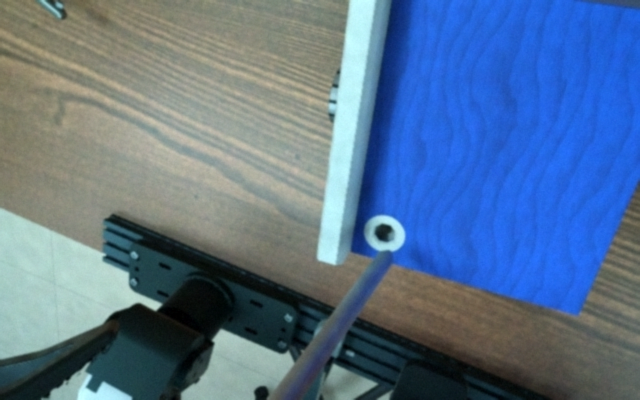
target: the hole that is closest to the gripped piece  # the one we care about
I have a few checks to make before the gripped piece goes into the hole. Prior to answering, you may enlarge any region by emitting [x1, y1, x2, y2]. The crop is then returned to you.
[340, 190, 450, 300]
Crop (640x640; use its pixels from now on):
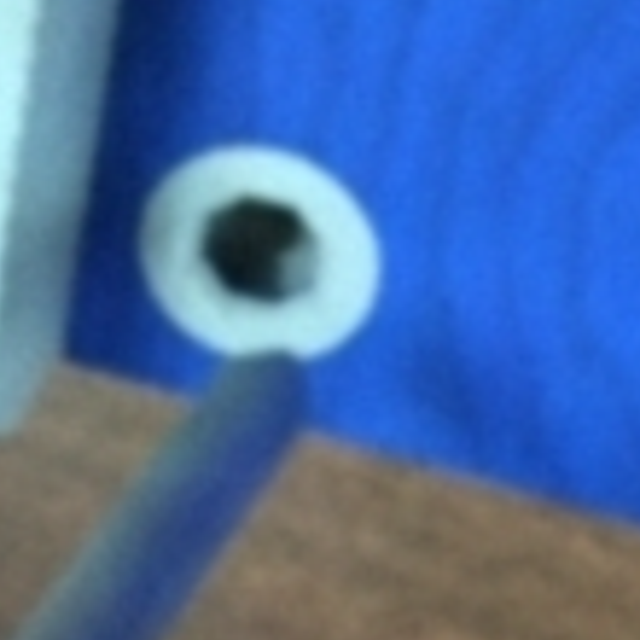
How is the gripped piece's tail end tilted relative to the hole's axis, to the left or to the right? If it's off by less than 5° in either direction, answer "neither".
left
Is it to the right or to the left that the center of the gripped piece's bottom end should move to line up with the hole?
left
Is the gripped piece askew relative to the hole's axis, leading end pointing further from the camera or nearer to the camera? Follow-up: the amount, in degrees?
further, 2°
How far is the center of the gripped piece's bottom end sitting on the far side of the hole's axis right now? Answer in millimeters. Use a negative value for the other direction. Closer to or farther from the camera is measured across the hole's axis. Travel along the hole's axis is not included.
0.5
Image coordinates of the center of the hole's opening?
[257, 256]
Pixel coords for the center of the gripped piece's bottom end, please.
[285, 367]
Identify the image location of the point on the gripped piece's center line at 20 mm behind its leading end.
[193, 497]
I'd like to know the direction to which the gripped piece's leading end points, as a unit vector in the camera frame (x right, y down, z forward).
[0.42, -0.33, 0.85]
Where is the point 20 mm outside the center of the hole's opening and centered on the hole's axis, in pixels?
[195, 391]
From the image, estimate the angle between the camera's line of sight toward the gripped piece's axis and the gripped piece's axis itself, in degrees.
31°
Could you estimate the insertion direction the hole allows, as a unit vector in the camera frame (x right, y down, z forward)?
[0.32, -0.41, 0.85]
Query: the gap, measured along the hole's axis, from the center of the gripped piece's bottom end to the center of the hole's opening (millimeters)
11.8 mm
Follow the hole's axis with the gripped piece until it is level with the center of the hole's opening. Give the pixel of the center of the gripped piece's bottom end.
[317, 288]
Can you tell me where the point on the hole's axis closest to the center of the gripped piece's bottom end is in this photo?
[222, 333]
